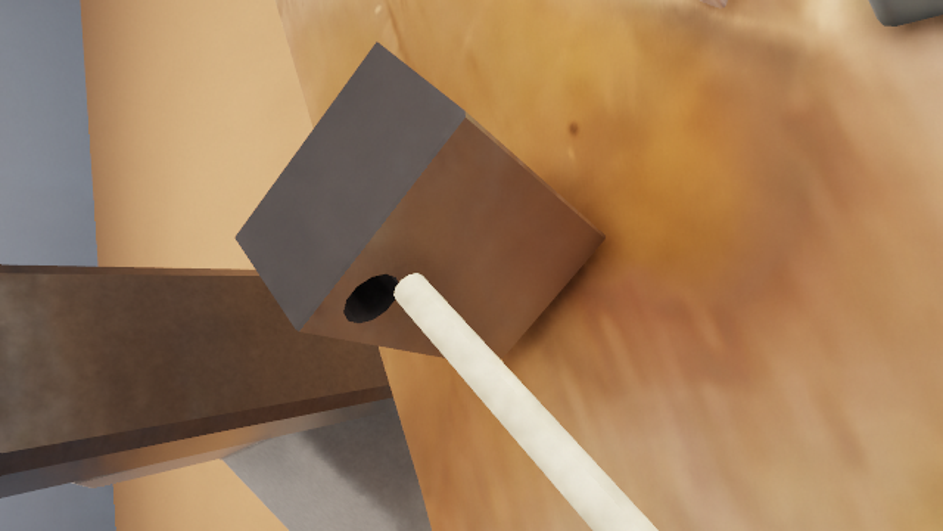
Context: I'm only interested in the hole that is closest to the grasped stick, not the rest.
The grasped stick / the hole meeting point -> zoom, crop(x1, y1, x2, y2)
crop(250, 140, 610, 500)
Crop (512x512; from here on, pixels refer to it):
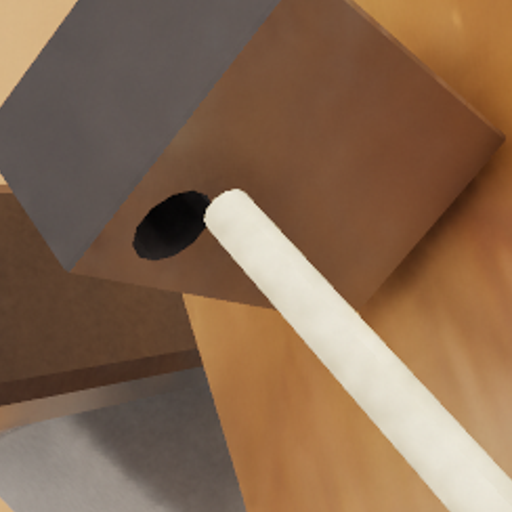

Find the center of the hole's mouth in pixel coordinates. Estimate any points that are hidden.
x=173, y=226

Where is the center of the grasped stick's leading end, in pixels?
x=225, y=209

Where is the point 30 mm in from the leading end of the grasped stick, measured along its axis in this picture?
x=443, y=453

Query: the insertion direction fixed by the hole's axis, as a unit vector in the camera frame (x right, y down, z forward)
[-0.60, -0.61, 0.52]

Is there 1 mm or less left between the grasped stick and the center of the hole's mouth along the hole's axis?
No

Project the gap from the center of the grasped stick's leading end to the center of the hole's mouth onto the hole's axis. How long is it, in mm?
6 mm

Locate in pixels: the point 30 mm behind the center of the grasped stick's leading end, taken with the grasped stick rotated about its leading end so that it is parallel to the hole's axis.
x=441, y=457

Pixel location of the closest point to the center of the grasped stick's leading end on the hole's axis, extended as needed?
x=203, y=263

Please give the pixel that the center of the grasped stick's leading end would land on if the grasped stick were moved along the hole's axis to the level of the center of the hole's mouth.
x=193, y=172

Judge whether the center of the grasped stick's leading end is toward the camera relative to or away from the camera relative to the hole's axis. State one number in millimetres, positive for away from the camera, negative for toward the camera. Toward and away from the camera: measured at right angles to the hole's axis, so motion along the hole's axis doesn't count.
-5

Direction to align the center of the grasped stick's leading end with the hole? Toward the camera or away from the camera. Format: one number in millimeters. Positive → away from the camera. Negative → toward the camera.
5

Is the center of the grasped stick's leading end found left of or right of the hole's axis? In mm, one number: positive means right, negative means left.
5

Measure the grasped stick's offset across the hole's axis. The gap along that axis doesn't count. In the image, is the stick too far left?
No

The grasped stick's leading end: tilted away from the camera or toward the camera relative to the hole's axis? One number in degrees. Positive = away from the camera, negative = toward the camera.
1
